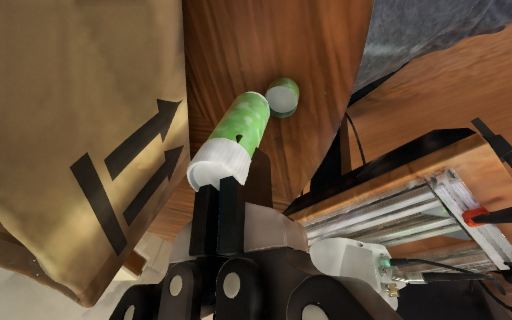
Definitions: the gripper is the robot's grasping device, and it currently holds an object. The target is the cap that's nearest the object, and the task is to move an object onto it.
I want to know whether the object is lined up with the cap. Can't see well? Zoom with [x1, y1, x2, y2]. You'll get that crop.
[160, 30, 340, 210]
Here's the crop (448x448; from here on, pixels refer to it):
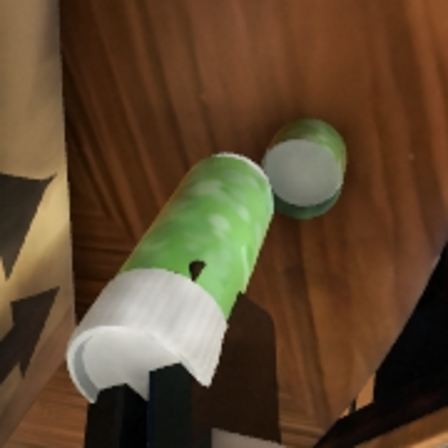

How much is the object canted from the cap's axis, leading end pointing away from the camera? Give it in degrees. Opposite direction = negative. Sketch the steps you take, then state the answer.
Leading end at (232, 190)
50 mm back along its center line: (146, 361)
If it were straight, that would be at (142, 360)
The difference has a component of 1.4 px towards the camera
At about 5.11 px/mm, that's 1.4 / 5.11 = 0.3 mm
Its tail end leans asin(0.3 / 50) = 0° that way
So: 0
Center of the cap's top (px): (302, 171)
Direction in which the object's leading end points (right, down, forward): [0.22, -0.62, 0.75]
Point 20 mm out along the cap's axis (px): (287, 214)
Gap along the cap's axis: 18.3 mm
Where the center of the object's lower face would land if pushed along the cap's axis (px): (251, 154)
